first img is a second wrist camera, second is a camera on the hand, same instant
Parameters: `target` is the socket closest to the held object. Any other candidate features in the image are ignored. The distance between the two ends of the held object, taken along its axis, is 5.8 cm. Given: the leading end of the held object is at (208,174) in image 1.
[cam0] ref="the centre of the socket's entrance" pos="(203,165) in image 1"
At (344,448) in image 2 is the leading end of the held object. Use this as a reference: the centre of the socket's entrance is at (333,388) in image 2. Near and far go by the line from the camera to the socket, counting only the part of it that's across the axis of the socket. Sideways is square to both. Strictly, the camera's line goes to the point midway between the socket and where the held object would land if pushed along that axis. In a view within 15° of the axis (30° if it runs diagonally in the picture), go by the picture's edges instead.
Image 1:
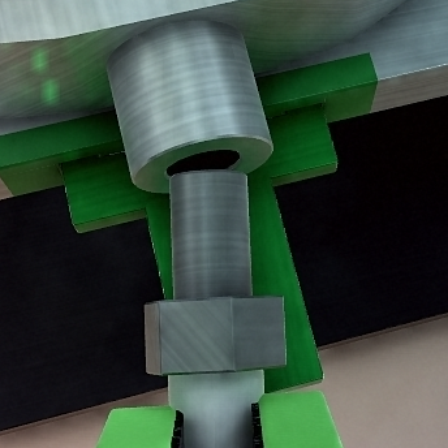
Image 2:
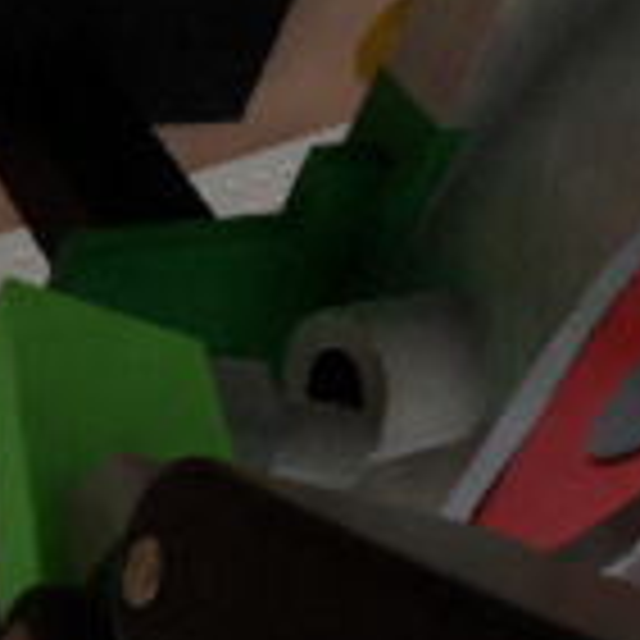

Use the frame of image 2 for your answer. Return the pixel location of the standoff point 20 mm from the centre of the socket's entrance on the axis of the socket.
(199,412)

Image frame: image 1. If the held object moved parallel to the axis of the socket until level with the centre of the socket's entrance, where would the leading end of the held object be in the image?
(200,144)

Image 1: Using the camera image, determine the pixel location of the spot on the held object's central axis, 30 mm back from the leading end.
(217,410)

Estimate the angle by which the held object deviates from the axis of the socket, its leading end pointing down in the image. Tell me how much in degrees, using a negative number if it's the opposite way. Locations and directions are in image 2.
15

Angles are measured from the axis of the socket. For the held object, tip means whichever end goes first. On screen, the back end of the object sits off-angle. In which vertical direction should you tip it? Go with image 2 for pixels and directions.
Down

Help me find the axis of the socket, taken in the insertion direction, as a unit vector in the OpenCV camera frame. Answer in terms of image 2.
[0.78, 0.04, 0.62]

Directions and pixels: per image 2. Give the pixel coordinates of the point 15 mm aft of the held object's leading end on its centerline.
(243,435)

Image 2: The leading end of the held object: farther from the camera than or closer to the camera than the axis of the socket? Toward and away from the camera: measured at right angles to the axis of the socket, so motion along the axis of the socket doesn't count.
Closer

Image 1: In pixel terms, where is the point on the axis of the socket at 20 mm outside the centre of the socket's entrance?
(238,303)

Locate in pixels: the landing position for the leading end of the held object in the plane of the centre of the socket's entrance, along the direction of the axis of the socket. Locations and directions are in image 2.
(372,441)

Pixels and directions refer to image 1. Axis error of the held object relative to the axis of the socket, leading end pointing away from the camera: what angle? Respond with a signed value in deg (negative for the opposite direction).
-9

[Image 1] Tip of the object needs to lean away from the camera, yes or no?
Yes

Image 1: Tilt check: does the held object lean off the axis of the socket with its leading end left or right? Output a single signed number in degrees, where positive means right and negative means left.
12

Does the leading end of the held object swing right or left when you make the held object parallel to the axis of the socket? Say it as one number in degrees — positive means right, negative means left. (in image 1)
-12
